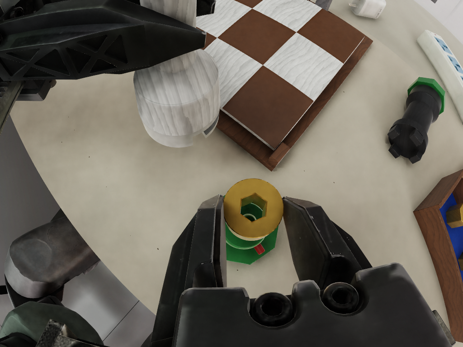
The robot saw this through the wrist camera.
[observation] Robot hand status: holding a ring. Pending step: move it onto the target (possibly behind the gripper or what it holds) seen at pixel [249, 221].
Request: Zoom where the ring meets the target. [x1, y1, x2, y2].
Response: [200, 160, 300, 260]
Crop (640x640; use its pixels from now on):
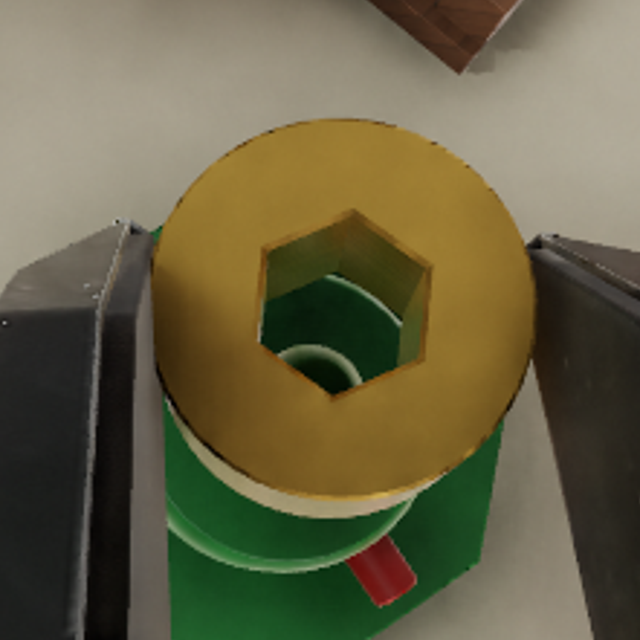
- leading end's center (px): (329, 349)
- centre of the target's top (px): (315, 396)
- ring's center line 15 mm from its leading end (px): (341, 309)
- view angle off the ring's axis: 11°
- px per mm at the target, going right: 12.7
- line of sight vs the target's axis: 10°

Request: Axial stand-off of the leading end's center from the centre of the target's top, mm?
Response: Hard to tell from nearly end-on: probably 0 to 5 mm. A look from the side would settle it.
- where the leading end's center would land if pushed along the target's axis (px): (324, 353)

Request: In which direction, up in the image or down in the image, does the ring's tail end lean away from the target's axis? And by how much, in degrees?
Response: up, 2°

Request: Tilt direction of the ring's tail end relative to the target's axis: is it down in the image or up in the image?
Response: up

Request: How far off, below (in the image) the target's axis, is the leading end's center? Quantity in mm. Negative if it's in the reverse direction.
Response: -3

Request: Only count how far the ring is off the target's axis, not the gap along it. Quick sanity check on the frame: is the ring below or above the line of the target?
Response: Above

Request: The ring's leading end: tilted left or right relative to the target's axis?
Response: right

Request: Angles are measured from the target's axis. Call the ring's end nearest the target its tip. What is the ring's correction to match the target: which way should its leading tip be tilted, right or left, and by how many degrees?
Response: Left, 6 degrees
